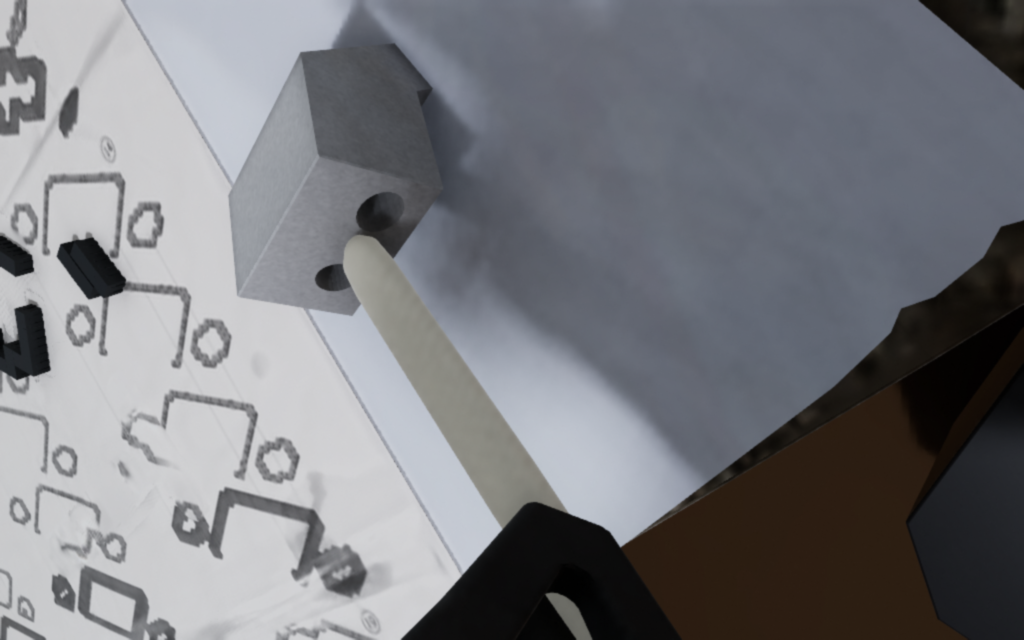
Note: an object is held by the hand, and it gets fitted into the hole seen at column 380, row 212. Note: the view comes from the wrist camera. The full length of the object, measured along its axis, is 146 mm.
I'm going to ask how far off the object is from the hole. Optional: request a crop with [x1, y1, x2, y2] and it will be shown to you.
[220, 190, 510, 480]
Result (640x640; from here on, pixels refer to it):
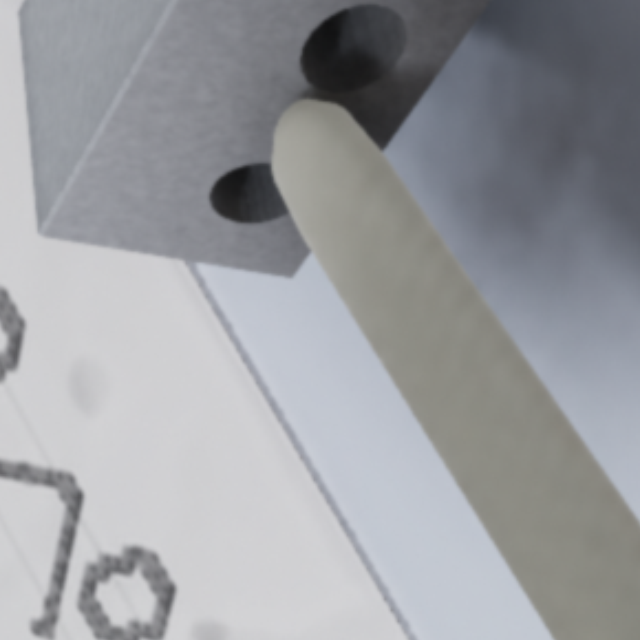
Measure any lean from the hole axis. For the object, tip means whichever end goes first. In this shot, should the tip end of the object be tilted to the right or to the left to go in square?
It should be tilted to the right.
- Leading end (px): (298, 127)
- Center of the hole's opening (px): (353, 49)
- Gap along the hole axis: 2.1 mm
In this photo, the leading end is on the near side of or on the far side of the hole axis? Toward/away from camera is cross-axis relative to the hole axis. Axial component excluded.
Far side
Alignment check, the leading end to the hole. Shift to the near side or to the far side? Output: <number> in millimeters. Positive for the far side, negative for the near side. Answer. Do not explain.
-7.8
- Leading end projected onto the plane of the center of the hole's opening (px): (295, 112)
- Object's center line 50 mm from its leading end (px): (507, 441)
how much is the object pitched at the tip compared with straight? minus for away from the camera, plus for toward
-11.6°
